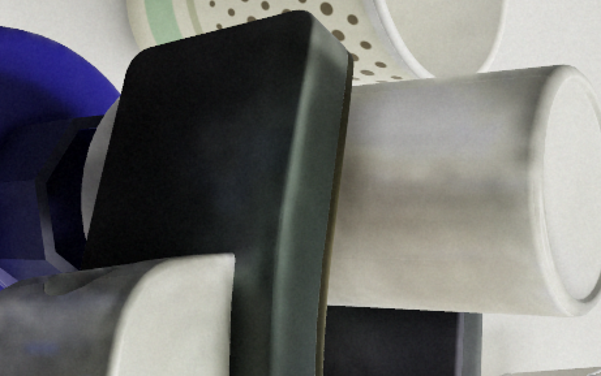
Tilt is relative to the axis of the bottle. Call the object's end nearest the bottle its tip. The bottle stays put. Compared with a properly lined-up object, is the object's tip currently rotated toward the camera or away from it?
The tip is rotated 4° toward the camera.
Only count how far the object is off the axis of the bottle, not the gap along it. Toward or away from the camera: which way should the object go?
Toward the camera
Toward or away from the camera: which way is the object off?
Away from the camera
